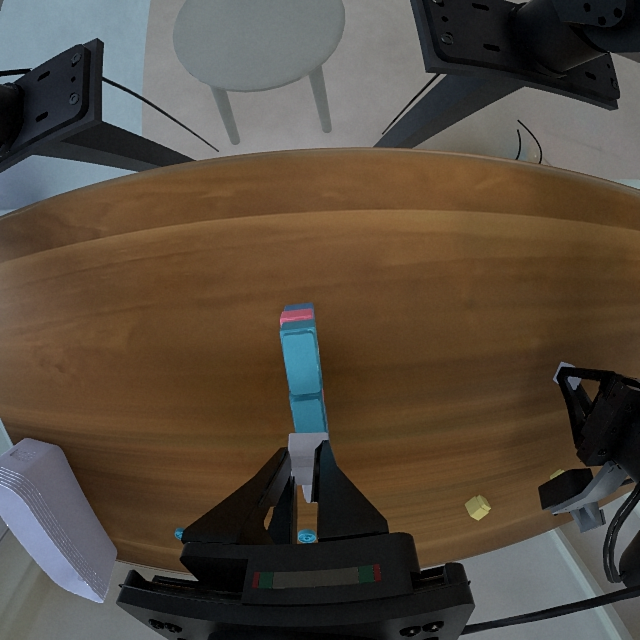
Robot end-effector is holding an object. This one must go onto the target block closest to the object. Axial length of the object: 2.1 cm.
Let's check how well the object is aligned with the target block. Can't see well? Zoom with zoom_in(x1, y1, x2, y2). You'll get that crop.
zoom_in(220, 340, 400, 520)
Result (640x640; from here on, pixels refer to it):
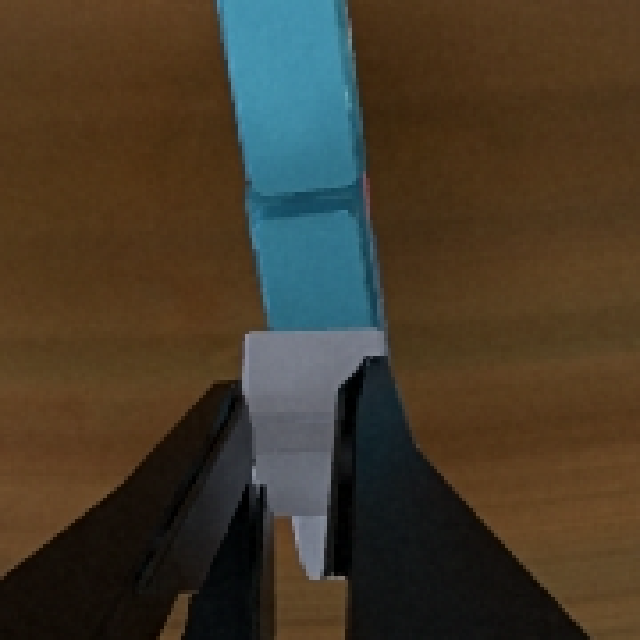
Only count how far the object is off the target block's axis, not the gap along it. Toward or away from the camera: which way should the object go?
Away from the camera
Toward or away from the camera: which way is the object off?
Toward the camera
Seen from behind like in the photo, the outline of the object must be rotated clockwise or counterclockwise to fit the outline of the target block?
counterclockwise
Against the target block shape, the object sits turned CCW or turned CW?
CW
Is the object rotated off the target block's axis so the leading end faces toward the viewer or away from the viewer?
toward
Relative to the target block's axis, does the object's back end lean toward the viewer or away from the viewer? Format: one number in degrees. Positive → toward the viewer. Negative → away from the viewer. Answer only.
-12
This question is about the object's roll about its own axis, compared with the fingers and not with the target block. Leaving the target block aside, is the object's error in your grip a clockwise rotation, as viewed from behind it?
Yes
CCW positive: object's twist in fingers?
-9°
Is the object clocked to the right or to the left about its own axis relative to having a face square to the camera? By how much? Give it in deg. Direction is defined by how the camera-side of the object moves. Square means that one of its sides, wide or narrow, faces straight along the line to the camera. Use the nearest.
left, 3°
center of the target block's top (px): (318, 305)
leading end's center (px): (317, 371)
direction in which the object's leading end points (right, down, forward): [-0.02, -0.50, 0.86]
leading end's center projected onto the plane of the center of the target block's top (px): (316, 268)
